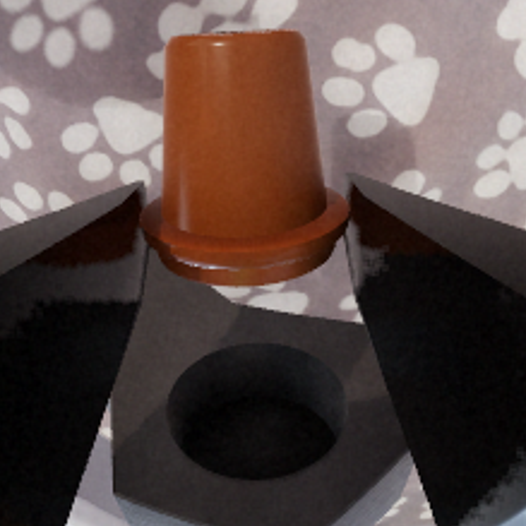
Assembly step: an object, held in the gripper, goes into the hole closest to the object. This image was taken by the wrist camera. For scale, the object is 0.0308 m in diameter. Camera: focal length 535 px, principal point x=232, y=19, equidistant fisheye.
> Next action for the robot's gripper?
Swing the object's tail end 14° closer to the camera, pivoting on its leading end. Move the object 5.1 mm closer to the camera. Then guide it straight in.
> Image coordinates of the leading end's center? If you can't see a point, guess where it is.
x=246, y=248
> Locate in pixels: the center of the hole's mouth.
x=256, y=405
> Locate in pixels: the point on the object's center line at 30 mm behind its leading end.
x=235, y=49
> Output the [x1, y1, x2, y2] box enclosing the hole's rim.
[166, 342, 347, 480]
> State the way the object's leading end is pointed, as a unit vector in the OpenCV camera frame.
[0.05, 1.00, -0.01]
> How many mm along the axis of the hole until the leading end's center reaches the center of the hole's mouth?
34.4 mm
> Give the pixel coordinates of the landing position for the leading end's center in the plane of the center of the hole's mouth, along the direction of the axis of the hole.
x=253, y=384
